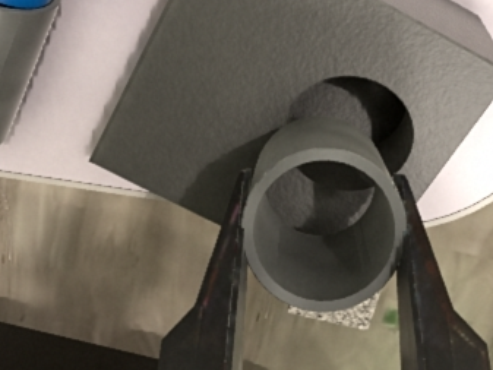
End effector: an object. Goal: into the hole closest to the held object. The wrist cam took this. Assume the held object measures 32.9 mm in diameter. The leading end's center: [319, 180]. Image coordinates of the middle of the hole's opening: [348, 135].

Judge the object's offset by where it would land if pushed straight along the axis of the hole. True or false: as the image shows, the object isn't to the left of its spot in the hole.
False
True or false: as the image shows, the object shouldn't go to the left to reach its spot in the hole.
True
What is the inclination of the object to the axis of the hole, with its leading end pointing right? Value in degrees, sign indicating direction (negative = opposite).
-4
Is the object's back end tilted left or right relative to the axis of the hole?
right
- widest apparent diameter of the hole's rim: 131 px
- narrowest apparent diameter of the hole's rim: 114 px
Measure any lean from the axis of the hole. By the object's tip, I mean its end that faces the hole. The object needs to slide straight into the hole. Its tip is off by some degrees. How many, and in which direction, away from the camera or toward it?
18 degrees, away from the camera.
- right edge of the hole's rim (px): [413, 139]
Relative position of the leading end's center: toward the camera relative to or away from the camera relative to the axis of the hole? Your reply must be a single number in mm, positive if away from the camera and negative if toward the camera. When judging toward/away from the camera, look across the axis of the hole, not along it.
10.0
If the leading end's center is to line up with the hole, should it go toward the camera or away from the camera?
toward
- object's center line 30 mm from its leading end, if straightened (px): [312, 266]
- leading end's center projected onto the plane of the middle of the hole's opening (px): [320, 167]
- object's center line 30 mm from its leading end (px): [323, 225]
